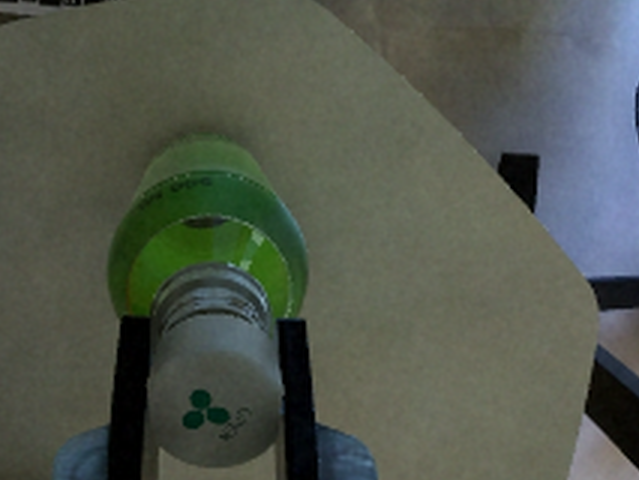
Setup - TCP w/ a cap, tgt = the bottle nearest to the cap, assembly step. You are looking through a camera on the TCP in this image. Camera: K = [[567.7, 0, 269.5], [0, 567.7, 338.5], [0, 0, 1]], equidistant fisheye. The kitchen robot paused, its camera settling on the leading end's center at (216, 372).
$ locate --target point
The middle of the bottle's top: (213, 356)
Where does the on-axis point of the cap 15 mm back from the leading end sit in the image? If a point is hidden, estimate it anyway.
(214, 407)
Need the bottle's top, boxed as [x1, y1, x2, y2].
[160, 307, 265, 401]
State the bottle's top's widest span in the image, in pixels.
107 px
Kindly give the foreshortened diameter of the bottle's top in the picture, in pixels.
94 px
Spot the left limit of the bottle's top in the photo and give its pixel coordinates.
(159, 360)
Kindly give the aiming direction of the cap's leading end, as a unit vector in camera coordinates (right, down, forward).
[-0.06, -0.43, 0.90]
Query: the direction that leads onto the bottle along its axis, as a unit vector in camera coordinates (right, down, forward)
[-0.12, -0.44, 0.89]
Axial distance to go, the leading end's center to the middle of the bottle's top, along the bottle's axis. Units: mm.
3.6 mm
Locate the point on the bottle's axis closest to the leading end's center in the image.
(213, 363)
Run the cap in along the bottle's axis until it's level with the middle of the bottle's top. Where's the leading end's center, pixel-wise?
(215, 365)
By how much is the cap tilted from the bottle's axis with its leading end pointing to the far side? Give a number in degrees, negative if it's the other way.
0.5
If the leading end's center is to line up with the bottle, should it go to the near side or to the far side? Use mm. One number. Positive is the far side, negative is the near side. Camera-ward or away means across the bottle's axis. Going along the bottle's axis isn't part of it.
-2.3
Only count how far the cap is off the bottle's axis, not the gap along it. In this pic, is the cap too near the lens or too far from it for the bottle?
Too far
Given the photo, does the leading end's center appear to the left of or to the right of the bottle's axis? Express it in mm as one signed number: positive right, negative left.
0.4
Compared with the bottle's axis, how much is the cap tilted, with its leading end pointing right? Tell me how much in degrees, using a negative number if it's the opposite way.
3.4
